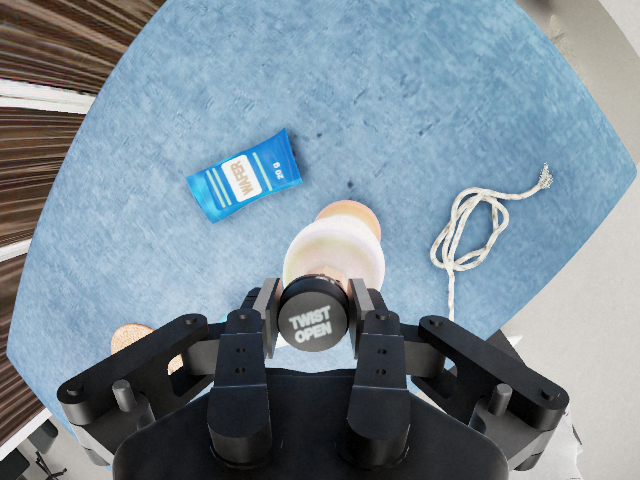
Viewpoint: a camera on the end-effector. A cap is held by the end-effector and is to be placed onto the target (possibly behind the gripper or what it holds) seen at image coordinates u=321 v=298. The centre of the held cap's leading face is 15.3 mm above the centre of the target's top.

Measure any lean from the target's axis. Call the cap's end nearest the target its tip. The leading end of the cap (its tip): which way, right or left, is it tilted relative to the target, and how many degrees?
Left, 7°
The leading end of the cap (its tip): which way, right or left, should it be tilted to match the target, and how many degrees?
Right, 7°
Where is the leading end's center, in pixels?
(314, 306)
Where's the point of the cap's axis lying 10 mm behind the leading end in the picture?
(314, 316)
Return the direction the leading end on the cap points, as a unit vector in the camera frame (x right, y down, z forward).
[0.00, -0.24, 0.97]
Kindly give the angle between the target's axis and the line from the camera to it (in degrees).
24
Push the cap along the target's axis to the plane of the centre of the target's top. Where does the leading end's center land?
(318, 294)
